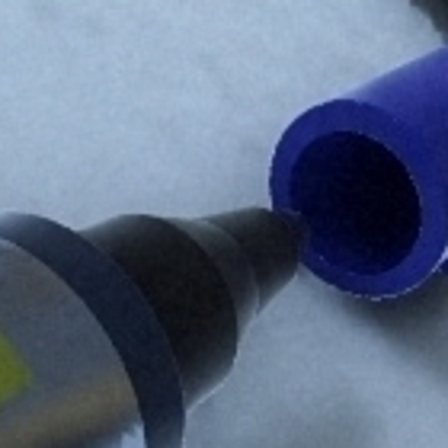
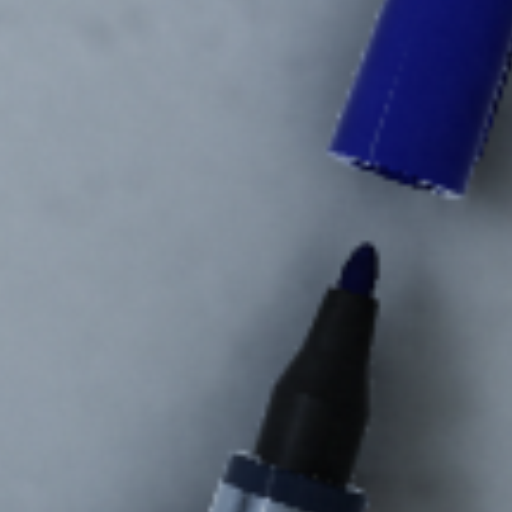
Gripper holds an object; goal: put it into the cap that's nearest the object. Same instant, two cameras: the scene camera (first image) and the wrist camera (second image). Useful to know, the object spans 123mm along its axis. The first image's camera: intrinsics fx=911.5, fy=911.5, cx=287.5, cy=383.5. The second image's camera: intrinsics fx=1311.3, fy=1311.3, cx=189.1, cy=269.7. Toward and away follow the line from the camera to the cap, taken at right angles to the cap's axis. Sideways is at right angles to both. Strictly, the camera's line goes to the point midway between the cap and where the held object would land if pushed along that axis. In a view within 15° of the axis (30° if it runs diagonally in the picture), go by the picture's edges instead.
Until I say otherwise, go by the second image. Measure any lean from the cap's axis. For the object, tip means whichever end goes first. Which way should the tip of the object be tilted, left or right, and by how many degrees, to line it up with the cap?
Right, 2 degrees
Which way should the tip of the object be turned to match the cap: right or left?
Right
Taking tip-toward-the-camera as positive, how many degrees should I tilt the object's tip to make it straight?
7 degrees
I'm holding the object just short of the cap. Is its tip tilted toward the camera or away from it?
Away from the camera.
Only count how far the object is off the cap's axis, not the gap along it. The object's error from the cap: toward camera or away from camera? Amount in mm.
Toward camera, 1.7 mm.
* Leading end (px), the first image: (302, 225)
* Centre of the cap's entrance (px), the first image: (352, 205)
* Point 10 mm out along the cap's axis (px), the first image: (294, 248)
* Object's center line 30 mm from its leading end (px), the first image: (57, 367)
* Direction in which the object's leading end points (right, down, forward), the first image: [0.47, -0.40, 0.78]
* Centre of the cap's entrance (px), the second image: (393, 175)
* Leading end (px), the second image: (369, 242)
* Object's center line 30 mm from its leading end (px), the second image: (300, 469)
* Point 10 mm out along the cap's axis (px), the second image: (368, 249)
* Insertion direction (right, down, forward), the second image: [0.32, -0.95, -0.05]
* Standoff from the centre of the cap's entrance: 9.1 mm
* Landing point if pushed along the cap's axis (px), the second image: (393, 174)
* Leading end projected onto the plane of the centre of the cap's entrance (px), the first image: (355, 187)
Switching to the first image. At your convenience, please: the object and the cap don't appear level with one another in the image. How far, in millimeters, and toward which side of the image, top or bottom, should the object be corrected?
Toward the bottom, 1.1 mm
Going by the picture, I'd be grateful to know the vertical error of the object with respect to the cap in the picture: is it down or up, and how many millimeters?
Up, 1.1 mm
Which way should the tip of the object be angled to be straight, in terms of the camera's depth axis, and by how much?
Toward the camera, 7°
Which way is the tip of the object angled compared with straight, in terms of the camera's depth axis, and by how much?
Away from the camera, 7°
